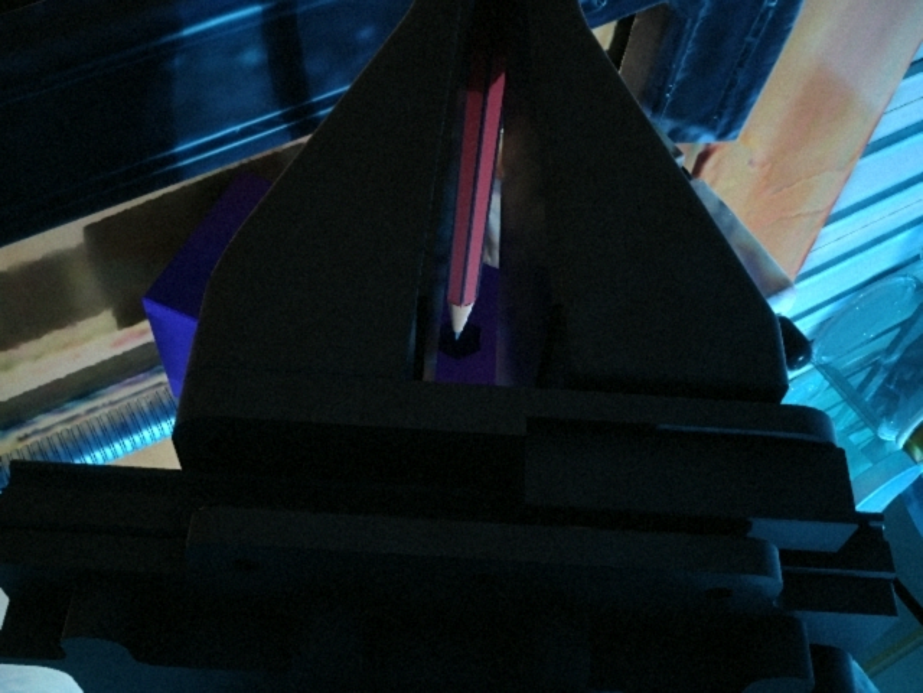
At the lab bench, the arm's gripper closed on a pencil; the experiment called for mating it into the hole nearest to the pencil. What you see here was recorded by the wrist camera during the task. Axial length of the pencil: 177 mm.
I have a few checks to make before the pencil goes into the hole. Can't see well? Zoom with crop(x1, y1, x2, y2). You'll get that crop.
crop(370, 240, 540, 410)
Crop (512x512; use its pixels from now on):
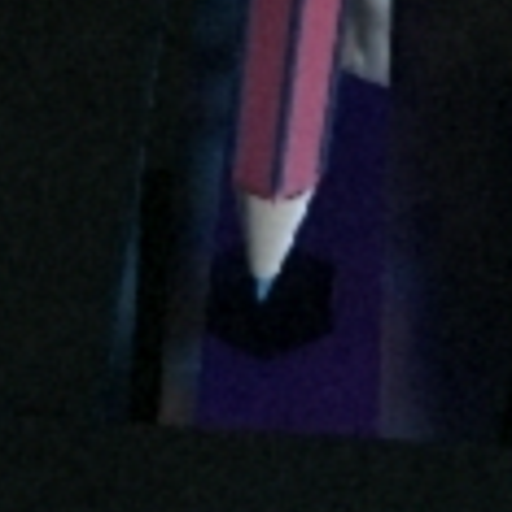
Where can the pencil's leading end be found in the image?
(260, 297)
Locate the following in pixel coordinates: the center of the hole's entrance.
(266, 296)
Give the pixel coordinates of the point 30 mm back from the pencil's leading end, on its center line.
(284, 85)
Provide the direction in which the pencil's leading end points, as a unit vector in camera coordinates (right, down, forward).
[-0.06, 0.45, 0.89]
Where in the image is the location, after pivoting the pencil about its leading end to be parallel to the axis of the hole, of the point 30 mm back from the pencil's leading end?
(282, 40)
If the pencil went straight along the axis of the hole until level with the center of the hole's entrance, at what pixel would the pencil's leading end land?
(259, 304)
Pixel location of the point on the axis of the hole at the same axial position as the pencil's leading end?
(266, 289)
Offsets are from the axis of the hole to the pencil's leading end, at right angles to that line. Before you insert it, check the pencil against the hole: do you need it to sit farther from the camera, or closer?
Farther
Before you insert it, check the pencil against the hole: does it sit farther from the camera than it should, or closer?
Closer
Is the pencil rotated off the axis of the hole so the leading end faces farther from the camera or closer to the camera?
farther
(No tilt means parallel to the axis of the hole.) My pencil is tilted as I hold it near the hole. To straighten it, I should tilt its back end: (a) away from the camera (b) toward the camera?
a
